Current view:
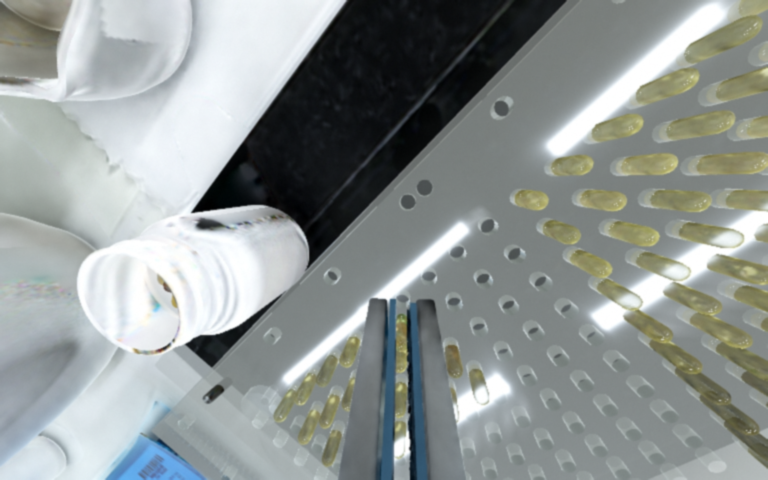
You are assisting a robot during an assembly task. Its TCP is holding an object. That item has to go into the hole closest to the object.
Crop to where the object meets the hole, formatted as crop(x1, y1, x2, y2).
crop(350, 250, 450, 350)
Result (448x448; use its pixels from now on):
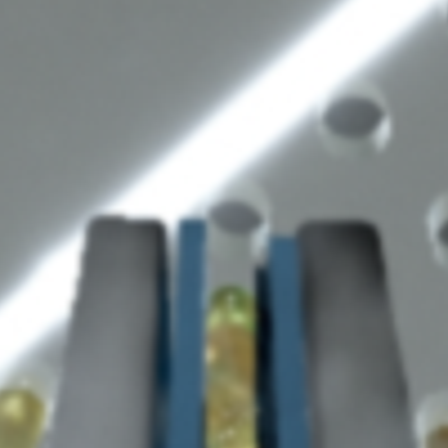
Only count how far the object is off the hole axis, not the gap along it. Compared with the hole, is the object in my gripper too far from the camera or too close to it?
It's too far from the camera.
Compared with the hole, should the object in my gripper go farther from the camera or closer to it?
It should go closer to the camera.
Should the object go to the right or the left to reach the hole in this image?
The left
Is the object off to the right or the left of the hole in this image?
The right
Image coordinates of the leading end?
[230, 302]
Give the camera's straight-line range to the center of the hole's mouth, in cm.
11.3 cm
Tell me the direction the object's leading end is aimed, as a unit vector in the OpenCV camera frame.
[0.06, -0.24, 0.97]
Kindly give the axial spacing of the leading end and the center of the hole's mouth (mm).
5.4 mm
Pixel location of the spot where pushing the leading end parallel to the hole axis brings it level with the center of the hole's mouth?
[234, 272]
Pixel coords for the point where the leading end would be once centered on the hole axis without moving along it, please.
[228, 258]
